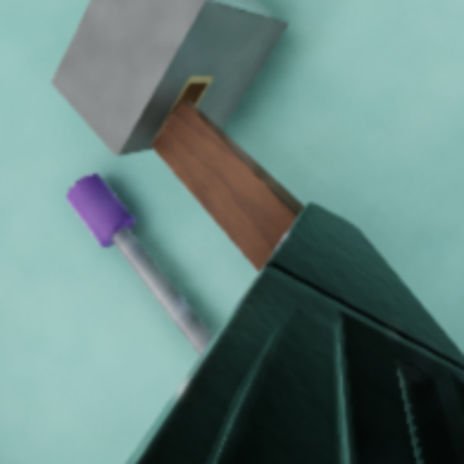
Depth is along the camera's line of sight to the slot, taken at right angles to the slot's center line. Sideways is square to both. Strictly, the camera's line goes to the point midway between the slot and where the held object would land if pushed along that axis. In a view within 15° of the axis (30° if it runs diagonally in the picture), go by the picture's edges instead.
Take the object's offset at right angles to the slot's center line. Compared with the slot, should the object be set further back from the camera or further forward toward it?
Further back

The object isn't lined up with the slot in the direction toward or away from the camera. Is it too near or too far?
Too near

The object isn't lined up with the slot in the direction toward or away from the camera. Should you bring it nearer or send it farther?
Farther

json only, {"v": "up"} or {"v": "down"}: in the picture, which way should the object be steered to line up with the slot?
{"v": "up"}

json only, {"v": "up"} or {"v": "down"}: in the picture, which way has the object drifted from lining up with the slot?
{"v": "down"}

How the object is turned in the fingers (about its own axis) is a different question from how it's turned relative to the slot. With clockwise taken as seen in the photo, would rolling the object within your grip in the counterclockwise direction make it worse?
No

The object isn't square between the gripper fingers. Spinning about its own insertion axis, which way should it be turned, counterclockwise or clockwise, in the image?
counterclockwise

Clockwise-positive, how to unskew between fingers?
-10°
